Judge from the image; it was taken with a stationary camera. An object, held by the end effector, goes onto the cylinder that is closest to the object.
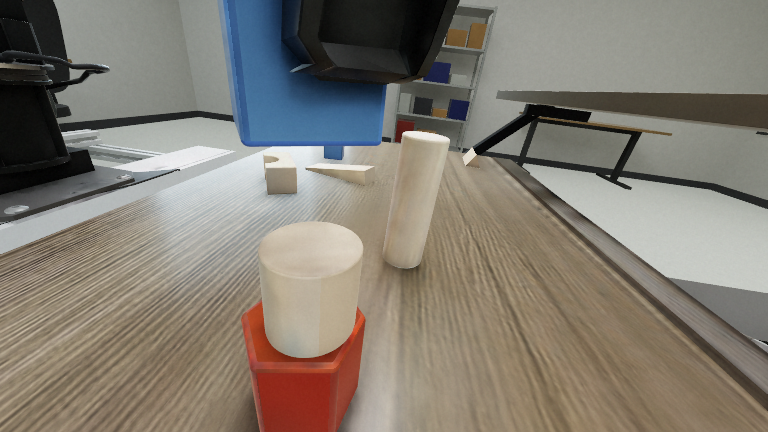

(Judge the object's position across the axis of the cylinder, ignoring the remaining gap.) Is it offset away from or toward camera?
Away
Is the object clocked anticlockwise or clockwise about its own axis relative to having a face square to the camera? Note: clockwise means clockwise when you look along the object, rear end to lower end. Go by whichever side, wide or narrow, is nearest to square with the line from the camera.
Anticlockwise
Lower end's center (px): [302, 133]
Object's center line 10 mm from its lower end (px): [301, 87]
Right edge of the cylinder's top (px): [363, 242]
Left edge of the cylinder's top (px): [257, 246]
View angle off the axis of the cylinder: 57 degrees
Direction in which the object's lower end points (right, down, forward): [-0.10, 0.89, 0.44]
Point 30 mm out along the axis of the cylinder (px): [313, 136]
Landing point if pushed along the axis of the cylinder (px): [304, 240]
